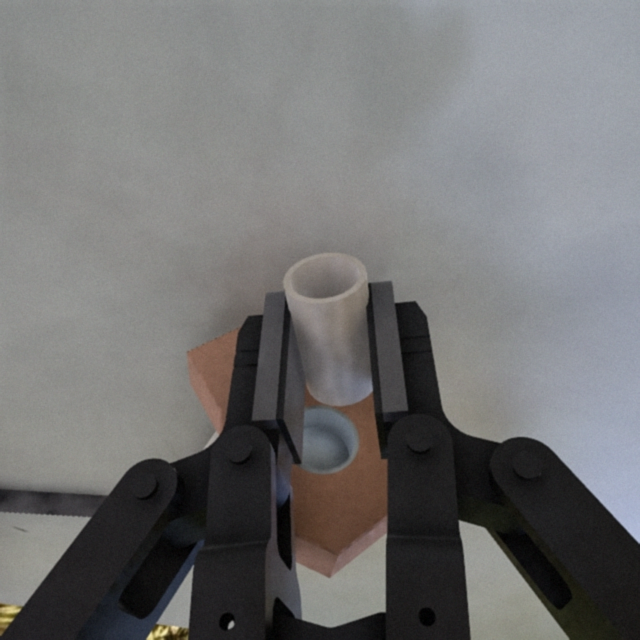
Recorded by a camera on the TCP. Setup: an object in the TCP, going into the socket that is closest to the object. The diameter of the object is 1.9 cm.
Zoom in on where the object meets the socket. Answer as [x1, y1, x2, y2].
[190, 200, 540, 550]
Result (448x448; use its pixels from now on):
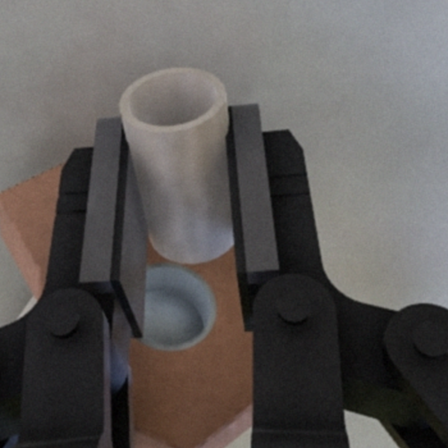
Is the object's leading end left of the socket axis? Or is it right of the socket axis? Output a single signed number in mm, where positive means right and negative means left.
2.0
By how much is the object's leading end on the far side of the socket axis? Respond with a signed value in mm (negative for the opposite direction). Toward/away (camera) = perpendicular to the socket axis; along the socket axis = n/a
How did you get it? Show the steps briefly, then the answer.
Leading end at (194, 228), socket at (167, 304)
Gap along the axis ≈ 25.7 mm
Pushed straight in, it lands at (179, 292)
Its miss has a component of 14.9 px away from the camera
Scale that way ≈ 3.73 px/mm
Offset = 14.9 / 3.73 = 4.0 mm
So: 4.0
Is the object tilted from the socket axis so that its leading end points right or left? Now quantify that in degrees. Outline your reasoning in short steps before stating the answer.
Leading end at (194, 228)
30 mm back along its center line: (175, 115)
If it were straight, that would be at (217, 129)
The difference has a component of 45.1 px left
At about 5.57 px/mm, that's 45.1 / 5.57 = 8.1 mm
Its rear end leans asin(8.1 / 30) = 16° that way, so its leading end points right
So: Right, 16°
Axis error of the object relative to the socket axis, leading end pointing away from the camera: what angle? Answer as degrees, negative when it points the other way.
-4
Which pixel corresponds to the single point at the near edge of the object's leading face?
(185, 263)
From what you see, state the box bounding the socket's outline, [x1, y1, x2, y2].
[123, 267, 211, 345]
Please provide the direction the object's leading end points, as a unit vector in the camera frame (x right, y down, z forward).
[0.14, 0.75, 0.64]
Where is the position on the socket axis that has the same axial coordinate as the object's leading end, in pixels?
(181, 241)
